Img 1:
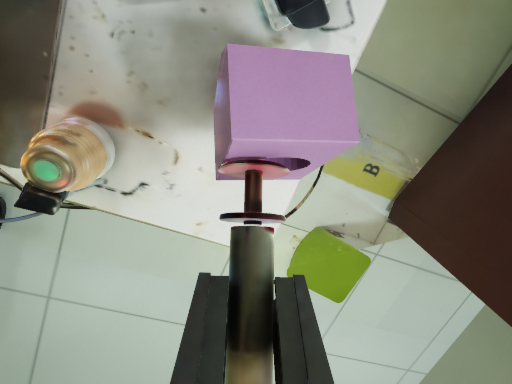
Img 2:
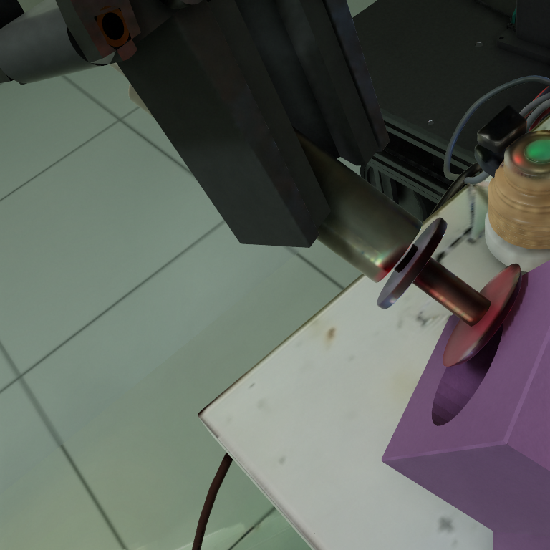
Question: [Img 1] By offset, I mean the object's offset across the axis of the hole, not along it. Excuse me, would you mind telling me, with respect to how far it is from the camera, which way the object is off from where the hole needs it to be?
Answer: Too near the camera

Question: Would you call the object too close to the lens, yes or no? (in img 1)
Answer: Yes

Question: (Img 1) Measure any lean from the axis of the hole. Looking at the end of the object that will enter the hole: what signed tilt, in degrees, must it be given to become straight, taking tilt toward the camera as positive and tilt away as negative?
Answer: 2°

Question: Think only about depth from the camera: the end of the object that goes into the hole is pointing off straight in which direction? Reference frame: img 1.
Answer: Away from the camera

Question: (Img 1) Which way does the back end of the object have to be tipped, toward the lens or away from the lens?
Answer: Away from the lens

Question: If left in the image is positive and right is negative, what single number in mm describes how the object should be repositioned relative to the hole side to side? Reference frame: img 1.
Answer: -10.4 mm

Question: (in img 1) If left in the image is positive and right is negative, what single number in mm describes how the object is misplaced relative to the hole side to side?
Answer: +10.4 mm

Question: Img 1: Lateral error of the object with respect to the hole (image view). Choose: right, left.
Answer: Left

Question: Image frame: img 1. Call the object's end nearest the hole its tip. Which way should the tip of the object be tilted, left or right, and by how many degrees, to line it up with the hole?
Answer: Left, 5 degrees

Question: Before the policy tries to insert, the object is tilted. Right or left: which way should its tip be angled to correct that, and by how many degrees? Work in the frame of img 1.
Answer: Left, 5 degrees
